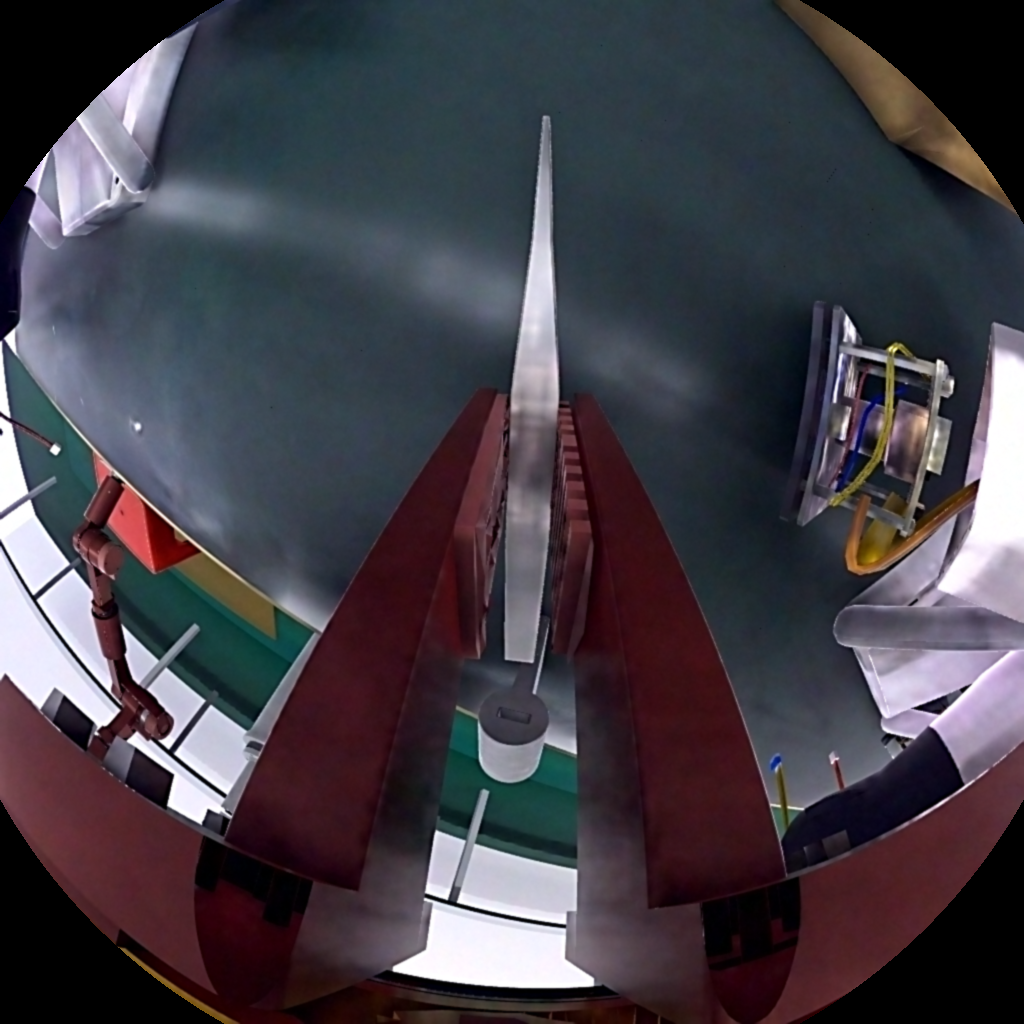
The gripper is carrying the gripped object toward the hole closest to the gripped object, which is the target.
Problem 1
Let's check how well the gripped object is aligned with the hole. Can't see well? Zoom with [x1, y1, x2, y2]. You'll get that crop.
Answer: [410, 540, 630, 760]
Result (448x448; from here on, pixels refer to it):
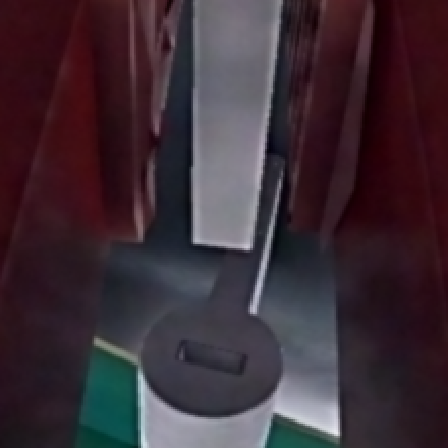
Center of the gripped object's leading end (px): (222, 241)
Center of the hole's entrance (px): (211, 357)
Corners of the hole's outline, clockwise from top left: (184, 341), (245, 355), (239, 374), (178, 359)
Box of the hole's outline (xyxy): [178, 341, 245, 374]
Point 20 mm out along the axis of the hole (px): (219, 289)
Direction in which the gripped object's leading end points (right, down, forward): [-0.03, 0.83, 0.56]
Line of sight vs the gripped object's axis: 35.3°
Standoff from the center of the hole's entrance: 29 mm
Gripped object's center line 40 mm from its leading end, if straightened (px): (245, 10)
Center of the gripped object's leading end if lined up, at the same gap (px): (223, 252)
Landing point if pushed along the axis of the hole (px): (211, 347)
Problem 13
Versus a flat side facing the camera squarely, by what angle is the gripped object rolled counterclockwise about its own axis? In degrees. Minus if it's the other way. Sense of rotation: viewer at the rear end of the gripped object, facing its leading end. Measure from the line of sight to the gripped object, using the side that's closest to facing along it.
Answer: -2.8
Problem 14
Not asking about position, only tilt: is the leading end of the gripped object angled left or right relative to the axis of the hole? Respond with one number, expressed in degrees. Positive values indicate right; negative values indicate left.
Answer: +0.7
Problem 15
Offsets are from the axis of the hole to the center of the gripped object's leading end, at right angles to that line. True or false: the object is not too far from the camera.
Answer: False
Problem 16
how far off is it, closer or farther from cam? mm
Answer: farther, 2 mm
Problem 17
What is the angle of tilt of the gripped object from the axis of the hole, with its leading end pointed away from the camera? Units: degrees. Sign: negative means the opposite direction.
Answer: +4.3
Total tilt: 4.3°
